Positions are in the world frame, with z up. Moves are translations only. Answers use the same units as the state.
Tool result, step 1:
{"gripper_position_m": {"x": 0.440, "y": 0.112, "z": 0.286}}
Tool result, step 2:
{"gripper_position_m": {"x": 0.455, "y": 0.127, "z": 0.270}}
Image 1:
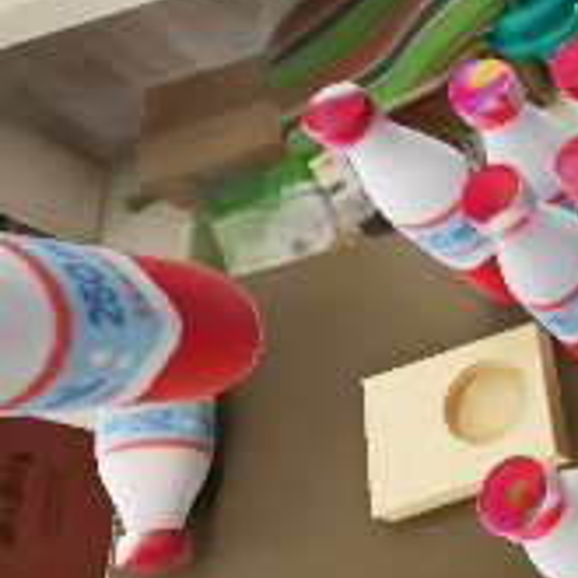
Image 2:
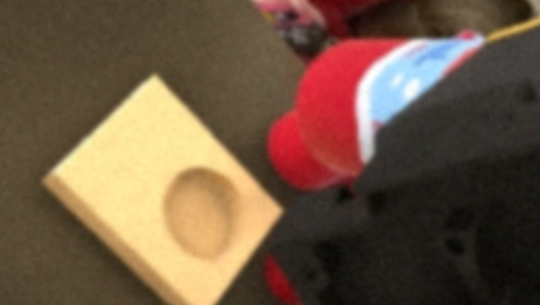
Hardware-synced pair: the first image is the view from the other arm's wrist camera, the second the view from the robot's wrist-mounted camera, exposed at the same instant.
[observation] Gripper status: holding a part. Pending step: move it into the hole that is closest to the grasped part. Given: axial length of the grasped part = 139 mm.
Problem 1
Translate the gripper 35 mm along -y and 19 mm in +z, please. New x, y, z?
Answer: {"x": 0.455, "y": 0.092, "z": 0.289}
